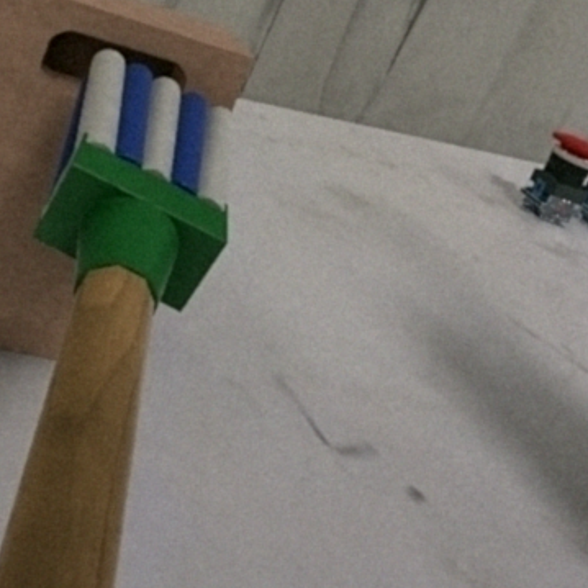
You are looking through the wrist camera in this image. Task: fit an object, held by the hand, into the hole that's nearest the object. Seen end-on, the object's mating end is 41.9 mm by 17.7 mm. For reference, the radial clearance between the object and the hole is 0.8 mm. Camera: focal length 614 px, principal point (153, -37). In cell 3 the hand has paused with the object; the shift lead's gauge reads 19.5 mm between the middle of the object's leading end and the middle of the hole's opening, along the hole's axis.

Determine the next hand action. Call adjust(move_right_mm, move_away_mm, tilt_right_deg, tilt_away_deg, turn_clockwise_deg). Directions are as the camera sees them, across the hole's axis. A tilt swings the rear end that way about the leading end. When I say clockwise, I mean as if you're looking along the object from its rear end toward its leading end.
adjust(-9.4, -3.2, 16, 1, -6)
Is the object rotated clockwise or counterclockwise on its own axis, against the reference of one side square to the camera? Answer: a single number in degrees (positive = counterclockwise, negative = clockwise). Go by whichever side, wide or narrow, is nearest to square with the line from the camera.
-16
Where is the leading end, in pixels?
(158, 101)
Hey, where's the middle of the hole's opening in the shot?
(114, 76)
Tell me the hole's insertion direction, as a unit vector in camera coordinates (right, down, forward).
[-0.16, -0.20, 0.97]
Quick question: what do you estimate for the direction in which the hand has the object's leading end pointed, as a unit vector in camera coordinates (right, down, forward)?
[0.11, -0.27, 0.96]
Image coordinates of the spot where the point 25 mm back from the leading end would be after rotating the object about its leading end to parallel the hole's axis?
(176, 147)
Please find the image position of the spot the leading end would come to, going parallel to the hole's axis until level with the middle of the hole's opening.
(147, 74)
